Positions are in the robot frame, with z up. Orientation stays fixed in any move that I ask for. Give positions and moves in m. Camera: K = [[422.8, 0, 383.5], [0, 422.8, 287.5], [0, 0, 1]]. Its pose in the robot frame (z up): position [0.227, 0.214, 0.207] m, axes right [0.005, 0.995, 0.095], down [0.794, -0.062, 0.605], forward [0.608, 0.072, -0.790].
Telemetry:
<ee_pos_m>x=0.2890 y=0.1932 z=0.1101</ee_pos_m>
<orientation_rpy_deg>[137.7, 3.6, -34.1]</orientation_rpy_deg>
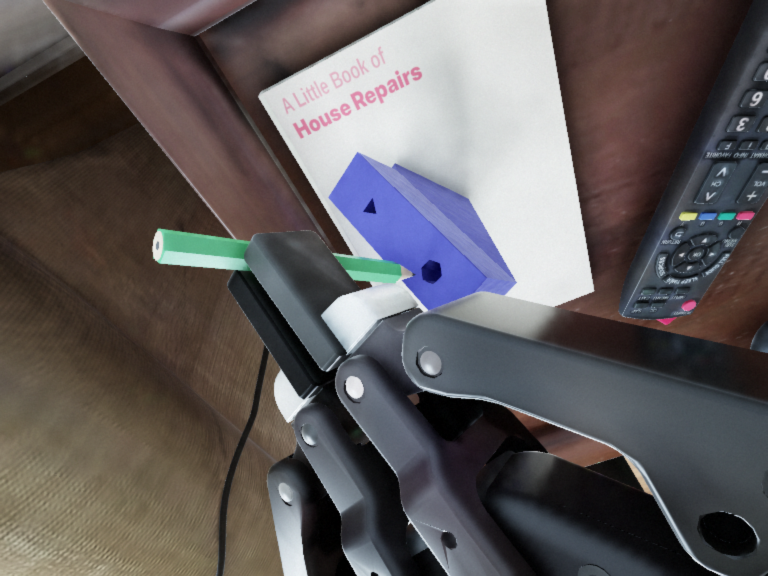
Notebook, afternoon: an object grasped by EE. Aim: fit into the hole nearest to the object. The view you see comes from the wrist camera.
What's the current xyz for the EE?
x=0.2890 y=0.1932 z=0.1101
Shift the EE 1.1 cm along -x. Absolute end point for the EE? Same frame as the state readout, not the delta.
x=0.2780 y=0.1932 z=0.1101
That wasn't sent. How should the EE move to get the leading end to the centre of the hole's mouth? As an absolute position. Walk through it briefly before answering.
Now at x=0.2890 y=0.1932 z=0.1101
Move by x=-0.0022 y=0.0055 z=0.0018
x: 0.2890 - 0.0022 = 0.2868
y: 0.1932 + 0.0055 = 0.1987
z: 0.1101 + 0.0018 = 0.1119
So: x=0.2868 y=0.1987 z=0.1119
